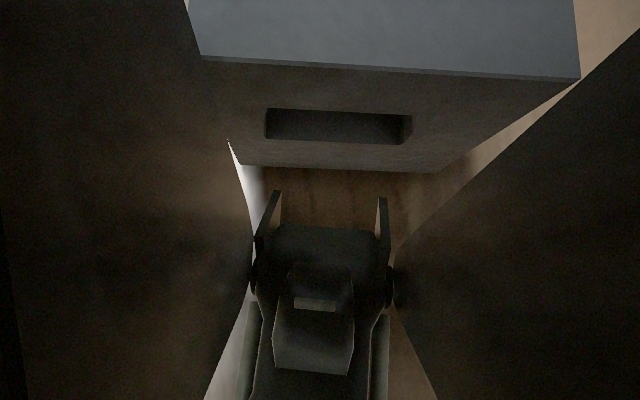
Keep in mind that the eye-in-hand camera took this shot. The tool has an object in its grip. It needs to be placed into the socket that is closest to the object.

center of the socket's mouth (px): (338, 128)
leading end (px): (329, 193)
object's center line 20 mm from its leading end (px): (322, 266)
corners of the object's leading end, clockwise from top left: (272, 188), (387, 196), (387, 198), (273, 190)
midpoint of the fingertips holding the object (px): (318, 260)
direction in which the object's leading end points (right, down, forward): [0.10, -0.94, 0.33]
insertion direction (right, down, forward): [0.02, -0.98, 0.18]
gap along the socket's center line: 14.1 mm
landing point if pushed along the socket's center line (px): (330, 143)

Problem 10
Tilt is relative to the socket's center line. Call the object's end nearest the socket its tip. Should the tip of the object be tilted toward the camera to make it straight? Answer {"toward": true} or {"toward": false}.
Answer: {"toward": true}

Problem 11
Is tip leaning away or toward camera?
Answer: away

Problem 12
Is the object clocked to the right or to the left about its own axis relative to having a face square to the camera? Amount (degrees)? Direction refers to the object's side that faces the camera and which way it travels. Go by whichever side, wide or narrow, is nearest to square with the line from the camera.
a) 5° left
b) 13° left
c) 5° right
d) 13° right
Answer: a

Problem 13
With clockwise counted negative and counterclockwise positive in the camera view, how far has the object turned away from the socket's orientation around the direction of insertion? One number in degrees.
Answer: +9°

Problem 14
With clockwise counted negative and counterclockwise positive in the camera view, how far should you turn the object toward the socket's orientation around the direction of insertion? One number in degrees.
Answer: -9°

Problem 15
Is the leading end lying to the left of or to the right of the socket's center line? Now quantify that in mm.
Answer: 2.1 mm left

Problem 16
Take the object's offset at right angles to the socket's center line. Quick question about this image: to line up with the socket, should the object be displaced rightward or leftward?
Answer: It should be displaced rightward.

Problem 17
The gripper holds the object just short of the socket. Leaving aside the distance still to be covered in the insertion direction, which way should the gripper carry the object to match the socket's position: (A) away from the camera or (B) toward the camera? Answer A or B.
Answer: B

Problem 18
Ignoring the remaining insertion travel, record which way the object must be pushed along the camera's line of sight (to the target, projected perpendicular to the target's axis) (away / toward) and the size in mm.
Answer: Toward, 11.4 mm

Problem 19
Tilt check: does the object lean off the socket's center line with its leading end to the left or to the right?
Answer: right

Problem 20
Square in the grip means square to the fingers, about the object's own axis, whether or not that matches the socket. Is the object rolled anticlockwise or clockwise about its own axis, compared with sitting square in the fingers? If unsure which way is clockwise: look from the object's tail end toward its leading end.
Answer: anticlockwise
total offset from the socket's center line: 11.5 mm
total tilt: 10°
